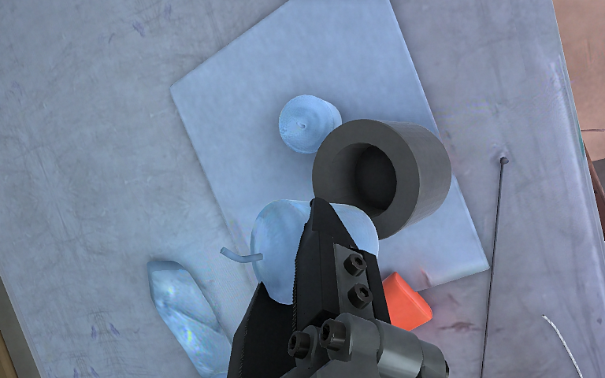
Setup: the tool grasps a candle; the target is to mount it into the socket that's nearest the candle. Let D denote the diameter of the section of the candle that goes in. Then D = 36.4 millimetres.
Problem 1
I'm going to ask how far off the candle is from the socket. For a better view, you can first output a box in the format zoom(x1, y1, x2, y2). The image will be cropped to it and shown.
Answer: zoom(180, 20, 520, 360)
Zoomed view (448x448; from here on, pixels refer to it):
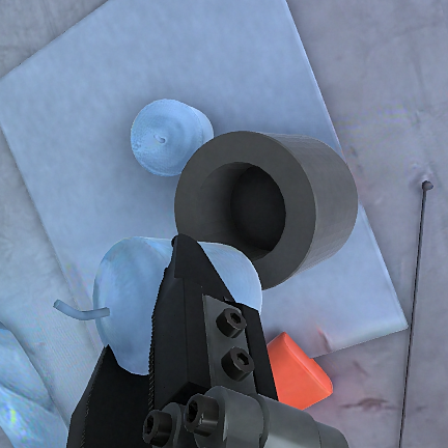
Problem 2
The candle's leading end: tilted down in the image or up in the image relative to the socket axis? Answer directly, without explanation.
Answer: down
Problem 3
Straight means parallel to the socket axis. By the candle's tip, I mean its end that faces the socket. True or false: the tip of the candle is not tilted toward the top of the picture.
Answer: True
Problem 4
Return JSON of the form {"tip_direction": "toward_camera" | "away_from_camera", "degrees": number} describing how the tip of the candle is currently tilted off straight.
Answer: {"tip_direction": "toward_camera", "degrees": 5}
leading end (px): (222, 293)
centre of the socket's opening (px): (237, 212)
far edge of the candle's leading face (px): (188, 302)
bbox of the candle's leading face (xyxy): [186, 244, 264, 343]
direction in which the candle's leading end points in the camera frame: [0.72, 0.02, 0.70]
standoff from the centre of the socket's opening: 2.39 cm
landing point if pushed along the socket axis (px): (255, 278)
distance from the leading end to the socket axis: 2.58 cm
